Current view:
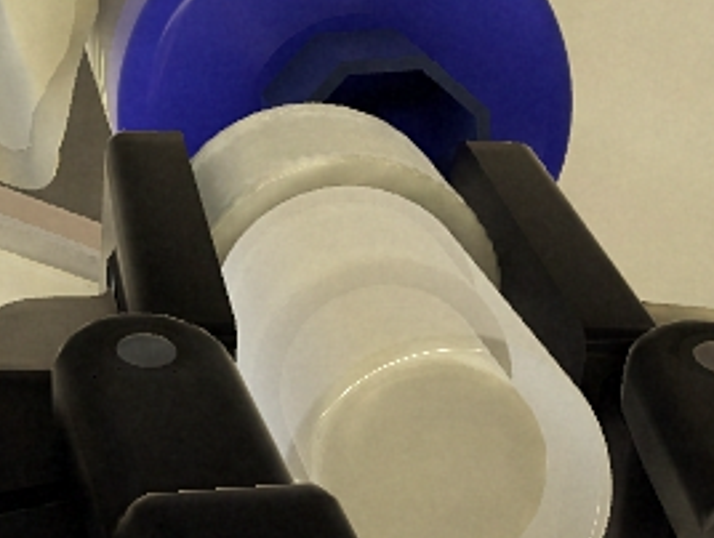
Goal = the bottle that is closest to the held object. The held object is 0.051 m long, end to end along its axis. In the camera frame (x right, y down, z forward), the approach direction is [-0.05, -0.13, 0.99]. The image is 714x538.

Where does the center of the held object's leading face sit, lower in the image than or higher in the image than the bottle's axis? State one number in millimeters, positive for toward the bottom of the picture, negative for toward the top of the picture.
4

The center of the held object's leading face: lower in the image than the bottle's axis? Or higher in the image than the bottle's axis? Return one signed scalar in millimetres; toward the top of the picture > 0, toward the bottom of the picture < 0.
-4

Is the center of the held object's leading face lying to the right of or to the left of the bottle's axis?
left

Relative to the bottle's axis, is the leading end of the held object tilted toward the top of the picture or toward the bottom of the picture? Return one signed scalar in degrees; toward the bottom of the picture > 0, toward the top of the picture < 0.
0

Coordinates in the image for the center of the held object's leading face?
(306, 250)

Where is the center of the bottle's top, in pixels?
(389, 159)

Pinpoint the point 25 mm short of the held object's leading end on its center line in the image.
(364, 351)

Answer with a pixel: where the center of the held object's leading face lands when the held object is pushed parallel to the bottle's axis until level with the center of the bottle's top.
(279, 205)
